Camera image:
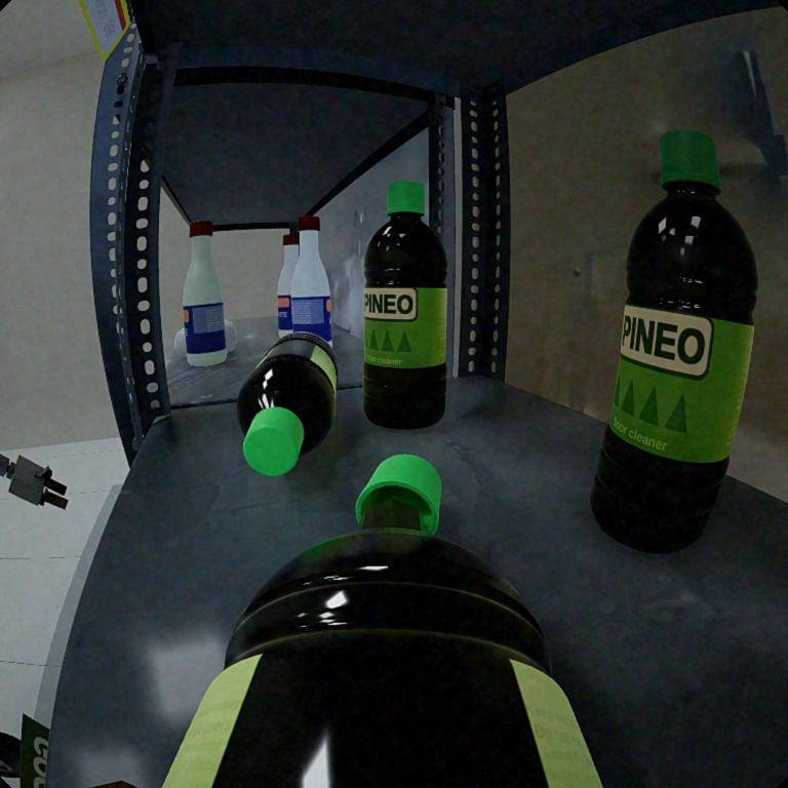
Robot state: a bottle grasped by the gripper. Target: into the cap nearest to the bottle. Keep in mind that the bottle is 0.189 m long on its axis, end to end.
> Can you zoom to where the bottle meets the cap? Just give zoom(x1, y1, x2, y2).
zoom(240, 450, 540, 750)
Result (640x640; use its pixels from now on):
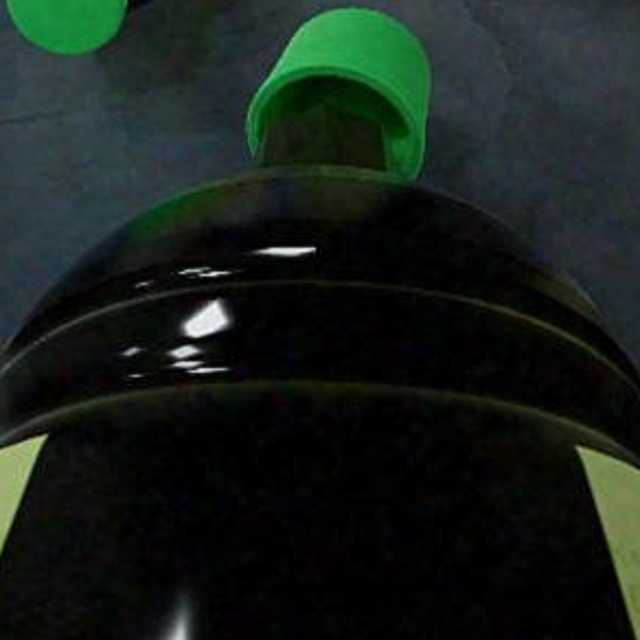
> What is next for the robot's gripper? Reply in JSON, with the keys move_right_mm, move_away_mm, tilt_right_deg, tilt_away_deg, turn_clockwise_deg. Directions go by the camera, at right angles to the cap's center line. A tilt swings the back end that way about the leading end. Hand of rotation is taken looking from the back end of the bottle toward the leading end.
{"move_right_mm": -0.2, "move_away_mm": -1.5, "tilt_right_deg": -9, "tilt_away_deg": 7, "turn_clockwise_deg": 0}
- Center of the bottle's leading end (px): x=324, y=170
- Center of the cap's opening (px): x=333, y=142
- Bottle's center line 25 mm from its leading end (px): x=322, y=265
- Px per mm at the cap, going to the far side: 4.8
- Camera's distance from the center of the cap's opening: 13.7 cm
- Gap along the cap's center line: 6.2 mm
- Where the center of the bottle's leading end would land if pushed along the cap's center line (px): x=332, y=149
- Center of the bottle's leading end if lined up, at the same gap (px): x=325, y=163
